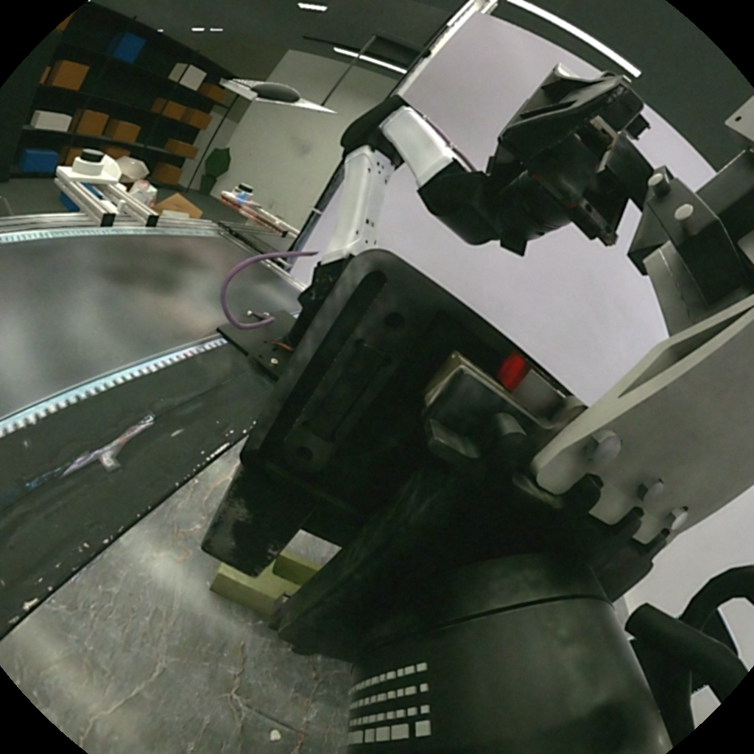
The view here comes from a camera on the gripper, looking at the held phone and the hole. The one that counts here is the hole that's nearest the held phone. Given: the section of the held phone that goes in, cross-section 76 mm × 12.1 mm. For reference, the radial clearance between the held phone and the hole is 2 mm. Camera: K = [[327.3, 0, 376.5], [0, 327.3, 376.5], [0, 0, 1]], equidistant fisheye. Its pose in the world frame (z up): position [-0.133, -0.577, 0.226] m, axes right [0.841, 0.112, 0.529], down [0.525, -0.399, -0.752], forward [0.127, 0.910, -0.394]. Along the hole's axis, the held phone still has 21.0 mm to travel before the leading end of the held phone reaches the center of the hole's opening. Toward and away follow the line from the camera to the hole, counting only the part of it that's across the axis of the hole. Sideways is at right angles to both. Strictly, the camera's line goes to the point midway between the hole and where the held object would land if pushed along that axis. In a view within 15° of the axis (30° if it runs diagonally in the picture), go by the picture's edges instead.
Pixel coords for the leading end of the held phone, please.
(328,534)

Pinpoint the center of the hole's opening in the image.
(330,586)

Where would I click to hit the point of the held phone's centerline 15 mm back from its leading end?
(338,526)

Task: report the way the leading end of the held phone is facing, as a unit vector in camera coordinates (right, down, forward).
[-0.52, 0.68, 0.51]

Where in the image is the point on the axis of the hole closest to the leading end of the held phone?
(346,575)

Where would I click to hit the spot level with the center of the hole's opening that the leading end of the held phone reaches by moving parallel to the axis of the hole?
(315,548)

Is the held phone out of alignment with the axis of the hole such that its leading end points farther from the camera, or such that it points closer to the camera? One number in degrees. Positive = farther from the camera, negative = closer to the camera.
6.8

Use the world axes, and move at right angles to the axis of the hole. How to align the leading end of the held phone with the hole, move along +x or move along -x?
+x

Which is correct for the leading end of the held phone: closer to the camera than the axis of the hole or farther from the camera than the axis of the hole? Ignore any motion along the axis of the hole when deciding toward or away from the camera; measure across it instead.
farther

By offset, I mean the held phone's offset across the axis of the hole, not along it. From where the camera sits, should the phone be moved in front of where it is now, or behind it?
in front

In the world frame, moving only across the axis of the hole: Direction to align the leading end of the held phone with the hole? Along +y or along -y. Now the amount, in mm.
-y, 24 mm

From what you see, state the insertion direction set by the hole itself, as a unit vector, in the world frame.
[0.00, 0.00, -1.00]
